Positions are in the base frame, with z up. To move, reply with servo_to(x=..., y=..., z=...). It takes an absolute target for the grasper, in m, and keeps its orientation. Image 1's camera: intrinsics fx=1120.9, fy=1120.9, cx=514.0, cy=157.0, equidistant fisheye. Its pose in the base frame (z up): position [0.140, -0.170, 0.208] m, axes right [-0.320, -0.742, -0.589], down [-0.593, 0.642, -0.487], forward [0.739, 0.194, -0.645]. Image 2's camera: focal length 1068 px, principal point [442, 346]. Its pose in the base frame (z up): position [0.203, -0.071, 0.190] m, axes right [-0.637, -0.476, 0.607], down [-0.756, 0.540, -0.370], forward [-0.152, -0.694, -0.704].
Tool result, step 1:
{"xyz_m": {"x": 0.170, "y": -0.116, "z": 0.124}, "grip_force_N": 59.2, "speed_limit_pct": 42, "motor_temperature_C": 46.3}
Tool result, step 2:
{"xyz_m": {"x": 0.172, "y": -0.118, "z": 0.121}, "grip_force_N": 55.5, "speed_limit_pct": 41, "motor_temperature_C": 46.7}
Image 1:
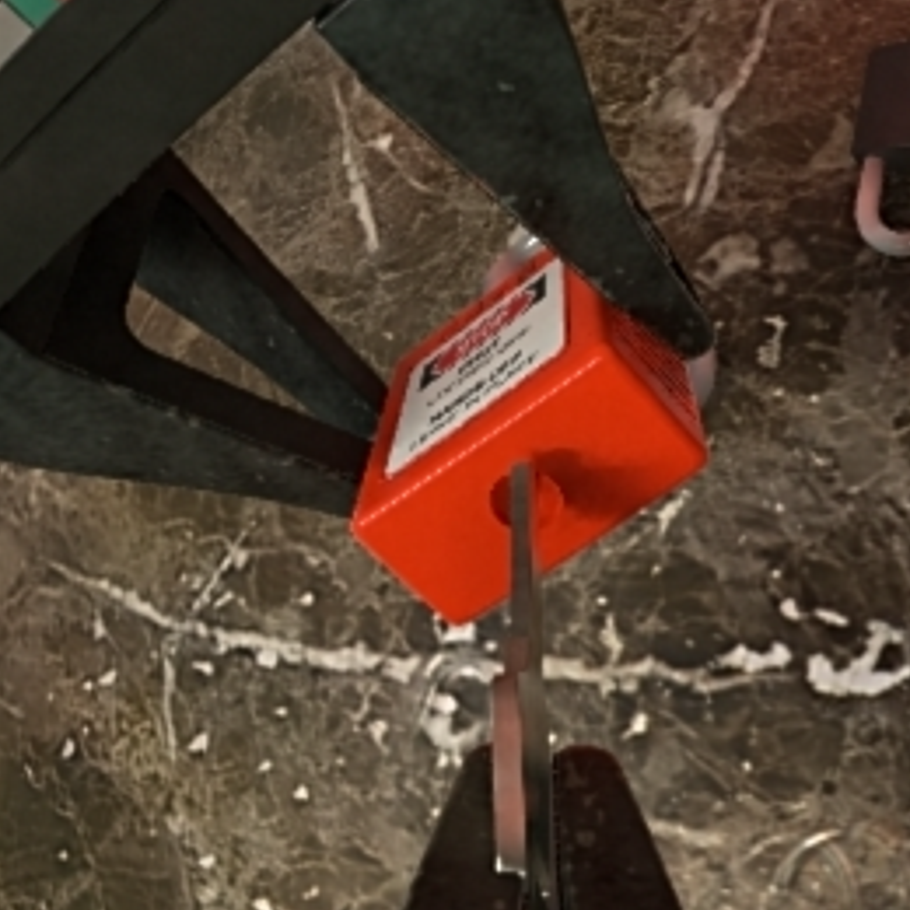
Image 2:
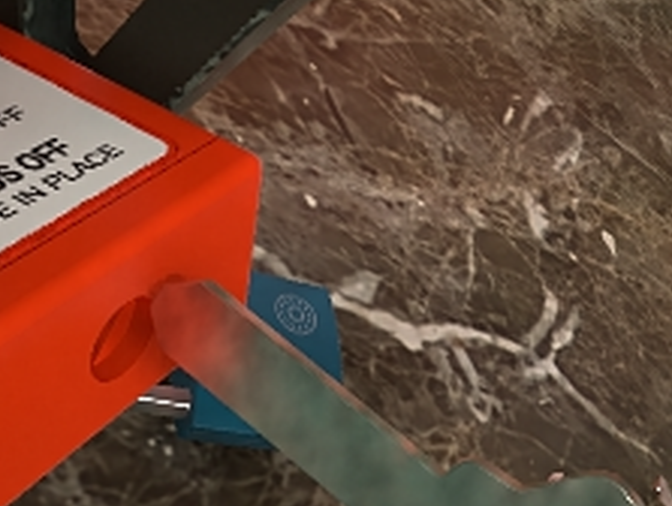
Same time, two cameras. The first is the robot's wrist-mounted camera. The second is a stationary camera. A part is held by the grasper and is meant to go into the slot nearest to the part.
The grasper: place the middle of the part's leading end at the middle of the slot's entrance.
servo_to(x=0.171, y=-0.115, z=0.117)

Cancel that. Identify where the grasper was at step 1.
{"x": 0.170, "y": -0.116, "z": 0.124}
